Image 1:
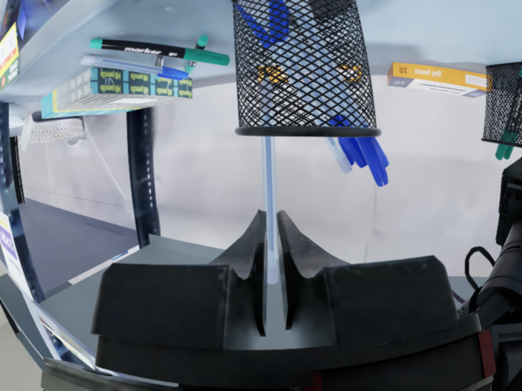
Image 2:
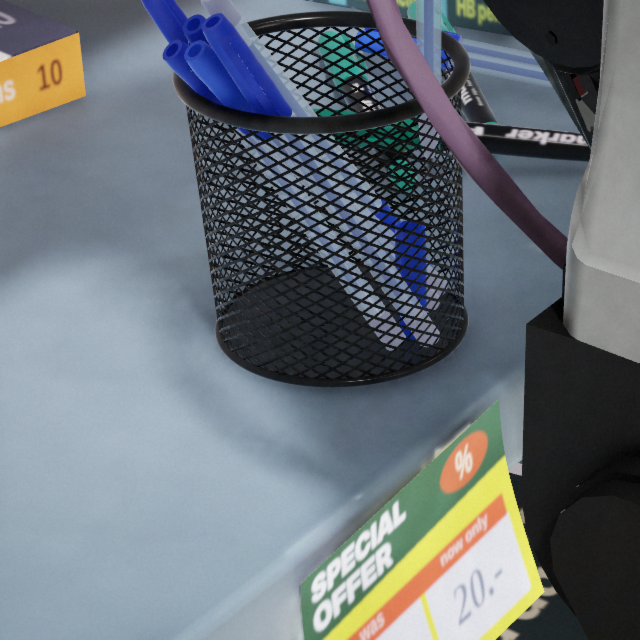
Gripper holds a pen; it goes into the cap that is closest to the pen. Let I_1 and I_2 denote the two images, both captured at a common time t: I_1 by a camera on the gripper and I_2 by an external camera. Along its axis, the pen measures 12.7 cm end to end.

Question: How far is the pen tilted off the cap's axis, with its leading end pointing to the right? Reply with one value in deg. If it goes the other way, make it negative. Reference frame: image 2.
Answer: -1
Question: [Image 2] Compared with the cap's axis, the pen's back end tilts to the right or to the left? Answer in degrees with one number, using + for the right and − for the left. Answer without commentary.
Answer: +1
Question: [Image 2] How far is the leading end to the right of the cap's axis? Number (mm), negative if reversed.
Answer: +6.6
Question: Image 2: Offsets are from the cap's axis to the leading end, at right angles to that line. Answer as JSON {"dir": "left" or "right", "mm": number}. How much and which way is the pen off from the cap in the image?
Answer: {"dir": "right", "mm": 6.6}
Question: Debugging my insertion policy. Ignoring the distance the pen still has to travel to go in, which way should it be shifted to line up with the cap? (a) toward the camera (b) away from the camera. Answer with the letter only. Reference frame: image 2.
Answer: a
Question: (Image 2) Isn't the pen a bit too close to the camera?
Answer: No
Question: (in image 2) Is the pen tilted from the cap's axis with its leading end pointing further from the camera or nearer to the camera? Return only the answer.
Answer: further
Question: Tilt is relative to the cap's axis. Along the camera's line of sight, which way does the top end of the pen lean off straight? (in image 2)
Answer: Toward the camera
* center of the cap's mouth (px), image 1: (278, 40)
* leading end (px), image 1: (265, 67)
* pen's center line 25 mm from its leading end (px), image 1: (267, 111)
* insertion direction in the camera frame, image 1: [-0.02, -0.96, -0.26]
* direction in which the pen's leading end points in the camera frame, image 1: [-0.04, -0.98, -0.21]
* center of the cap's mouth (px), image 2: (410, 225)
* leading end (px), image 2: (429, 173)
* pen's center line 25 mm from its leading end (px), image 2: (429, 101)
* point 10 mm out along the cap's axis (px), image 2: (409, 197)
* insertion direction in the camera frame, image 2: [0.05, 0.88, 0.47]
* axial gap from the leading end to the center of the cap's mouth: 16.3 mm
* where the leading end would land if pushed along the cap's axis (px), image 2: (430, 219)
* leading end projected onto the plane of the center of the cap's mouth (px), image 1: (264, 40)
